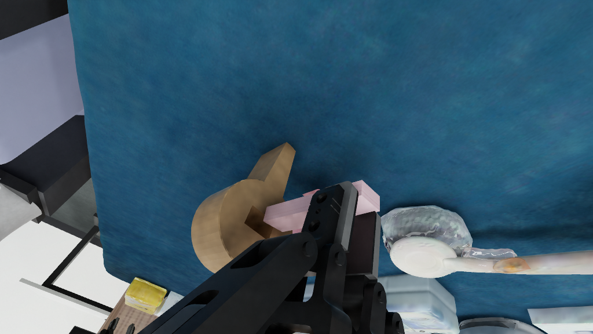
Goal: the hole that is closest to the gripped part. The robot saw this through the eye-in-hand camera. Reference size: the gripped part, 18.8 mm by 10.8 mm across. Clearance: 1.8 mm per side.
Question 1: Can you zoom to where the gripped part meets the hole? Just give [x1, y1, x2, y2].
[200, 160, 310, 270]
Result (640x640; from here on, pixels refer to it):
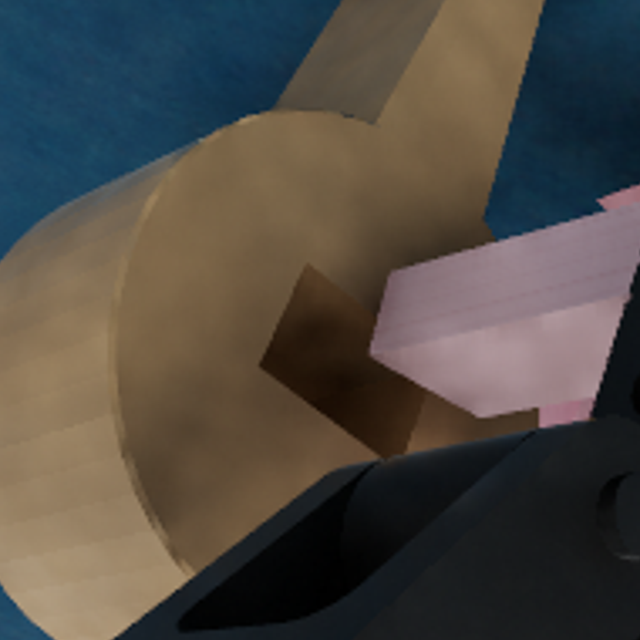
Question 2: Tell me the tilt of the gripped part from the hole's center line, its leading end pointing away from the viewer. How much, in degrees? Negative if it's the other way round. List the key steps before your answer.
Leading end at (435, 345)
20 mm back along its center line: (555, 318)
If it were straight, that would be at (553, 311)
The difference has a component of 0.1 px away from the viewer
At about 5.92 px/mm, that's 0.1 / 5.92 = 0.0 mm
Its tail end leans asin(0.0 / 20) = 0° that way
Final answer: 0
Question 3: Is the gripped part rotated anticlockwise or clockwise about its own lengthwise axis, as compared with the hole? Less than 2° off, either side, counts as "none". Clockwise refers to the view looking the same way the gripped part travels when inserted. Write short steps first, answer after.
Across its leading end, its midline runs from (425, 387) to (444, 305)
Matched to the hole, that would run from (420, 384) to (449, 308)
So it's rolled about 9° anticlockwise
Final answer: Anticlockwise
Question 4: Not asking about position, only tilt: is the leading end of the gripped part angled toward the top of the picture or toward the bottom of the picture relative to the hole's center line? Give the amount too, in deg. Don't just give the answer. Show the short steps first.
Leading end at (435, 345)
20 mm back along its center line: (555, 318)
If it were straight, that would be at (553, 311)
The difference has a component of 6.7 px toward the bottom of the picture
At about 8.96 px/mm, that's 6.7 / 8.96 = 0.7 mm
Its tail end leans asin(0.7 / 20) = 2° that way, so its leading end points toward the top of the picture
Final answer: 2° up
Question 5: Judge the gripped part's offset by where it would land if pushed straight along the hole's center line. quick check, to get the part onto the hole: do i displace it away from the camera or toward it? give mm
toward the camera, 11.0 mm
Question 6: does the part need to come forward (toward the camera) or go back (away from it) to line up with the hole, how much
forward, 11.0 mm
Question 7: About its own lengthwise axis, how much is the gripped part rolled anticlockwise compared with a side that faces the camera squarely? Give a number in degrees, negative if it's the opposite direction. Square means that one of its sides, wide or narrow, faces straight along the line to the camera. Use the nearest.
-33
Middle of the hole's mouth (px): (352, 366)
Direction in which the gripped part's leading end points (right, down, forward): [-0.73, 0.28, 0.62]
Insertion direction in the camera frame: [-0.72, 0.32, 0.62]
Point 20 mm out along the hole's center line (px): (468, 332)
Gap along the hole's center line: 2.8 mm
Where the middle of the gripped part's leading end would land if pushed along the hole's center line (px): (420, 350)
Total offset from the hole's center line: 11.0 mm
